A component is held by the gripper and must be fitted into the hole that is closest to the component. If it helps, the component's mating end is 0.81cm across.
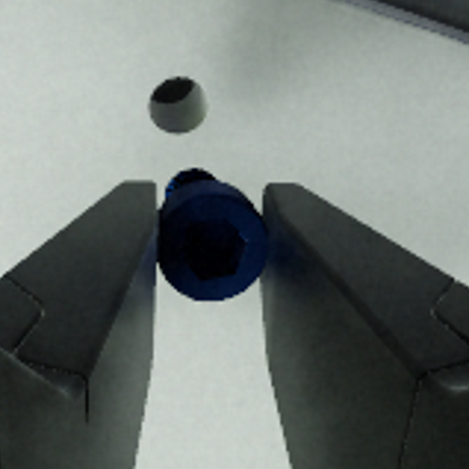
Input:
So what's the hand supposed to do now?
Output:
Tilt the component's tail end 13° away from the camera, pivoting on its leading end. Move the component 2.5 mm right and 7.3 mm toward the camera. Then push it straight in.
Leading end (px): [193, 195]
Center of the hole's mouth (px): [179, 106]
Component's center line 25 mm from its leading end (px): [210, 241]
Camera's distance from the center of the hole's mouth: 14.5 cm
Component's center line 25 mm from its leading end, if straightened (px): [222, 285]
